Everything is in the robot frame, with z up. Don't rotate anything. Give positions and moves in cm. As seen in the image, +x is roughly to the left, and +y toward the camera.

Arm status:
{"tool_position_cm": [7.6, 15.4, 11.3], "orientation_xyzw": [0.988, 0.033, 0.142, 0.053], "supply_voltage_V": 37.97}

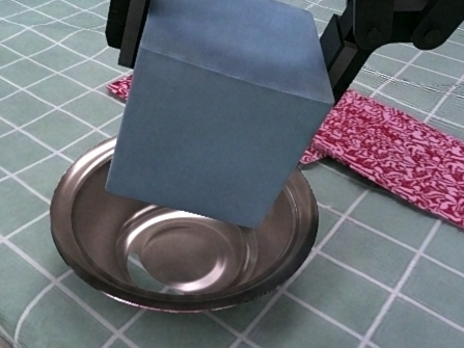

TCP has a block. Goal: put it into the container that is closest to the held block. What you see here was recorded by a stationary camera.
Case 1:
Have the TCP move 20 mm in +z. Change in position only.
[0.0, 0.0, 2.0]
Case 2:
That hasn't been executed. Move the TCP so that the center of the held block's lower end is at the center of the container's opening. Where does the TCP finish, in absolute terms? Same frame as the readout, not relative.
[7.8, 15.5, 8.7]
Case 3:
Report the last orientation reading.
[0.988, 0.033, 0.142, 0.053]
